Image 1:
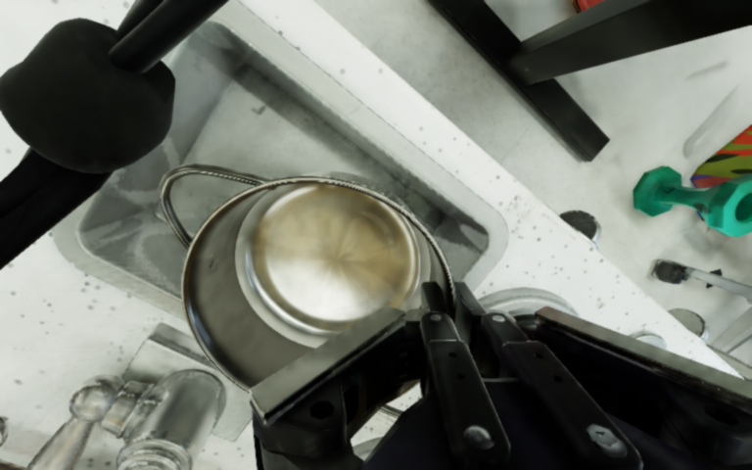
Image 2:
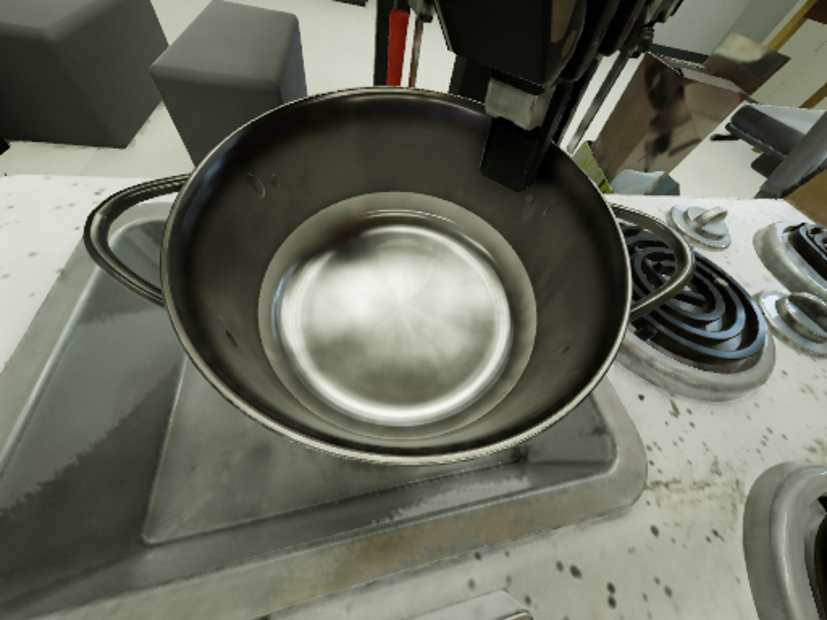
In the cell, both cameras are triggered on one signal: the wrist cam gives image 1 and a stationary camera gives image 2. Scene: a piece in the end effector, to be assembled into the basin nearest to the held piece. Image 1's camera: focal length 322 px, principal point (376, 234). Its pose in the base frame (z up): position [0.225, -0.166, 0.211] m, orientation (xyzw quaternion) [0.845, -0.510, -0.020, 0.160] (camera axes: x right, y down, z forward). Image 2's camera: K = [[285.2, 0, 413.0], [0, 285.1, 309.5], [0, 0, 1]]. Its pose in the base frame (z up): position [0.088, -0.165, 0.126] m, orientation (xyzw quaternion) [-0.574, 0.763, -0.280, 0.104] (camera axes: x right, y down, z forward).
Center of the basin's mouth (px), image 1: (301, 239)
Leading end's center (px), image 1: (335, 259)
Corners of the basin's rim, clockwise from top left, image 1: (200, 5), (497, 236), (367, 393), (68, 243)
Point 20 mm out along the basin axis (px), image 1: (298, 249)
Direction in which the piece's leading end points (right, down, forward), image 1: [0.02, -0.34, 0.94]
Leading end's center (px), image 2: (401, 306)
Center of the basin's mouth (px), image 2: (349, 329)
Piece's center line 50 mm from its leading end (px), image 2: (409, 239)
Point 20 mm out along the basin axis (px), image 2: (348, 306)
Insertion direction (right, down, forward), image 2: [-0.16, 0.55, 0.82]
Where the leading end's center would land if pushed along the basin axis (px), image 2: (398, 318)
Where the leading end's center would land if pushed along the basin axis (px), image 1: (335, 254)

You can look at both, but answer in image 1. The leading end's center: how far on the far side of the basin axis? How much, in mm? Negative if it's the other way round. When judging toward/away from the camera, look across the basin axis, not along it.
7.7

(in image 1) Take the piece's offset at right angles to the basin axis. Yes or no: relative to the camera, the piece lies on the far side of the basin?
Yes

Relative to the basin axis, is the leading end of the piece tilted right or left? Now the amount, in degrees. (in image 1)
Right, 8°

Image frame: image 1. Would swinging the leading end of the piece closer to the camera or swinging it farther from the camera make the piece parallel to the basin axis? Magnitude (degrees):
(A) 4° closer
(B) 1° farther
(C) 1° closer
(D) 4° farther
D

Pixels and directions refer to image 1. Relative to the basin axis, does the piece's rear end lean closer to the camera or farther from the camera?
Farther
